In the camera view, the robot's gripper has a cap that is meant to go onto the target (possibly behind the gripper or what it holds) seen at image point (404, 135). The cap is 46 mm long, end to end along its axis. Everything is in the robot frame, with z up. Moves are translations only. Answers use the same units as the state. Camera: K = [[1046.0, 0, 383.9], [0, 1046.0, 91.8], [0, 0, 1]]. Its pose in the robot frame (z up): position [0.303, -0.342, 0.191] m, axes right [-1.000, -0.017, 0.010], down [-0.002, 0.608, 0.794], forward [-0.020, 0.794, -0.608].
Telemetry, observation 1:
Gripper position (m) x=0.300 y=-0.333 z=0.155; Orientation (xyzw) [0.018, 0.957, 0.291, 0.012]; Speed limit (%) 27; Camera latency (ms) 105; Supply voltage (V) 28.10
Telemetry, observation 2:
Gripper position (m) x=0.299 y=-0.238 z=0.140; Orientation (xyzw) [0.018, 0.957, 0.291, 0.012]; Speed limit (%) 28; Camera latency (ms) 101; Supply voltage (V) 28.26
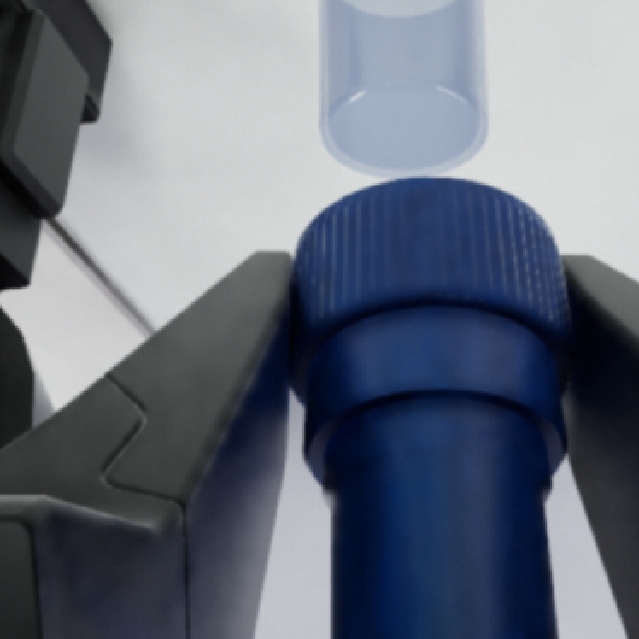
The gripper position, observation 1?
x=0.300 y=-0.333 z=0.155
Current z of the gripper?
0.140
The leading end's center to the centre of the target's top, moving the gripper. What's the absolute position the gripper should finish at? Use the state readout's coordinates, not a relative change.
x=0.301 y=-0.234 z=0.120
